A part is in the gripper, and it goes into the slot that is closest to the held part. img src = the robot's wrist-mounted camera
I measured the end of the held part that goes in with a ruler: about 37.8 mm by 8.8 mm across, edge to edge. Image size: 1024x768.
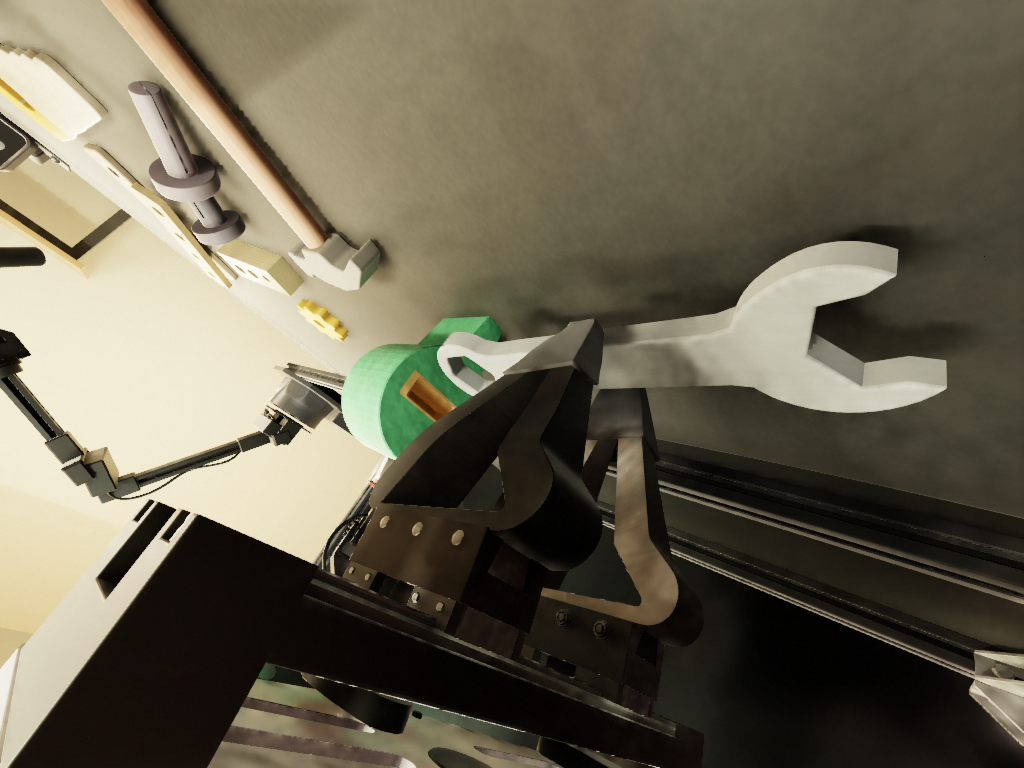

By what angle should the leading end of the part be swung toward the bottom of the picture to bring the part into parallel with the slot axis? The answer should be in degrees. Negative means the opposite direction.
-7
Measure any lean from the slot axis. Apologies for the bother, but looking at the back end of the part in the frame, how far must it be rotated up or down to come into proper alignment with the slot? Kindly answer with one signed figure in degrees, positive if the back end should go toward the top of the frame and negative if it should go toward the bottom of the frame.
-7°
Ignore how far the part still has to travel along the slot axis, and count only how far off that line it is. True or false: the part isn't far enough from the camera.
True
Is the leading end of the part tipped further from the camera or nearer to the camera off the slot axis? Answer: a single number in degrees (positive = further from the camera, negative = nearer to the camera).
0
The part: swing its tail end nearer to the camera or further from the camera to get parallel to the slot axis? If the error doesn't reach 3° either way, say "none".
none
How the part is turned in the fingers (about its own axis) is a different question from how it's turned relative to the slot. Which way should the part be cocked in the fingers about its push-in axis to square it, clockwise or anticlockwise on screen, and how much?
anticlockwise, 5°
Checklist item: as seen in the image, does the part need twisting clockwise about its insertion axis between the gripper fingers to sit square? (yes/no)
No
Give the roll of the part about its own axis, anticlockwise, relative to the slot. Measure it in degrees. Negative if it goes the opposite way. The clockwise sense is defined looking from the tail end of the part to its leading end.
-5
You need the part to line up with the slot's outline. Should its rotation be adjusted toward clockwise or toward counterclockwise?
It should be adjusted toward counterclockwise.
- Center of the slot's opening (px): [439, 408]
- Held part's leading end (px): [453, 371]
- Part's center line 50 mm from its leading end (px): [527, 365]
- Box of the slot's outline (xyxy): [405, 376, 468, 438]
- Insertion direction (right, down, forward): [-0.67, -0.09, 0.74]
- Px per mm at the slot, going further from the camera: 1.6
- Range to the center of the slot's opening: 22.8 cm
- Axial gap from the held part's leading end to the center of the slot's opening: 22 mm
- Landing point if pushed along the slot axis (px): [428, 368]
